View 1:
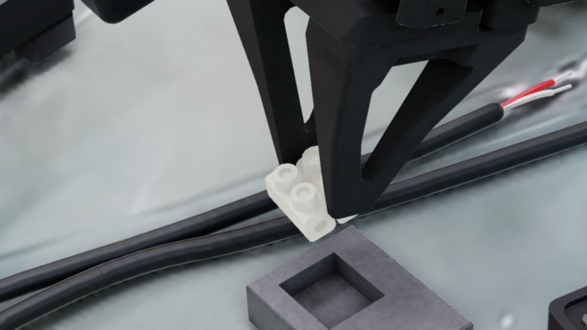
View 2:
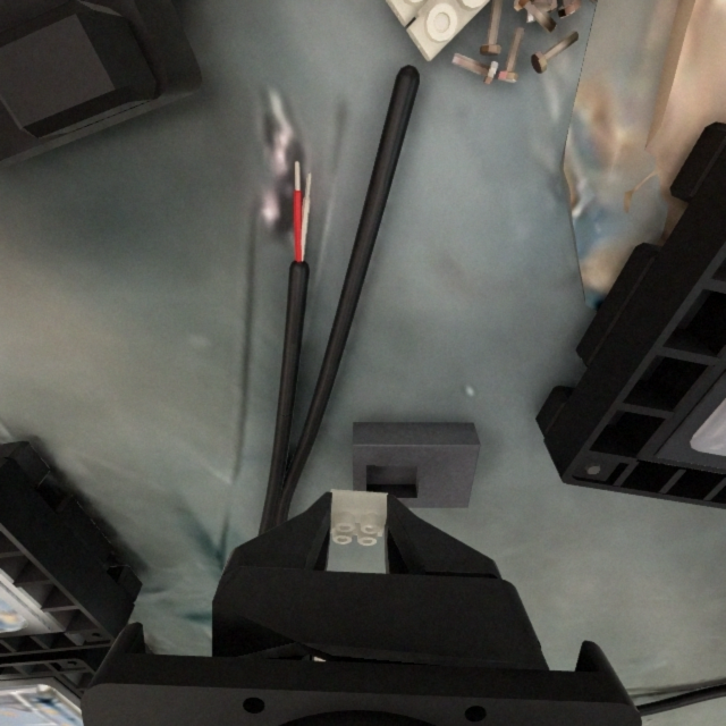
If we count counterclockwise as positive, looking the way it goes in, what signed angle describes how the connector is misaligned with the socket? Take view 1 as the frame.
-6.8°
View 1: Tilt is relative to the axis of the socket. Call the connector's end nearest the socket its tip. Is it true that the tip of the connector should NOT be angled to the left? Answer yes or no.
no
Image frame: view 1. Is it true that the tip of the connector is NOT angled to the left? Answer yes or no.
yes
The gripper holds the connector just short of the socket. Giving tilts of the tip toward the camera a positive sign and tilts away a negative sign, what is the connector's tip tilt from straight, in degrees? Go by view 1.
-5.8°
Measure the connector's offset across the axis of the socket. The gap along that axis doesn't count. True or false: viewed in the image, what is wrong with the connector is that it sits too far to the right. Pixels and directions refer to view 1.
False
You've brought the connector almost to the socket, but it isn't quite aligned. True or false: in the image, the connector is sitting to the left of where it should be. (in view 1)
True
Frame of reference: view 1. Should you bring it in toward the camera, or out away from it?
In toward the camera
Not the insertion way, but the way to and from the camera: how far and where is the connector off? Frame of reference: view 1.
19 mm too far from the camera
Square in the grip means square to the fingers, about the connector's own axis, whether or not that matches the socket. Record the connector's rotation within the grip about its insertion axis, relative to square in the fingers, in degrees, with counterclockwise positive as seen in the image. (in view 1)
-3.7°
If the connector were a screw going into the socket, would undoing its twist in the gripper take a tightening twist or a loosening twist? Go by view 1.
It would take a loosening twist of 3.7 degrees.
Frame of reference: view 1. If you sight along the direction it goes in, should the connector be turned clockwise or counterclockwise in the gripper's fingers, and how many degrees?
Counterclockwise, 3.7 degrees
